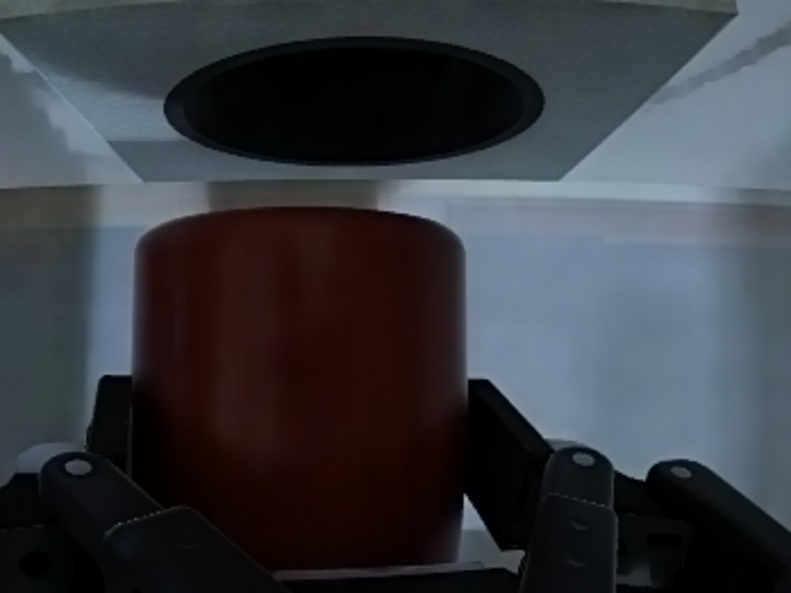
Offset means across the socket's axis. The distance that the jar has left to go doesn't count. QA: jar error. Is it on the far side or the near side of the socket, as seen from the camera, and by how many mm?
Far side, 6.9 mm
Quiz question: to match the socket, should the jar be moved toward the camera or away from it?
Toward it
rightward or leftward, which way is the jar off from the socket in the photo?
leftward
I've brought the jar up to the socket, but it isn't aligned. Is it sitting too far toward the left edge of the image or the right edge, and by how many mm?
The left edge, 12.5 mm
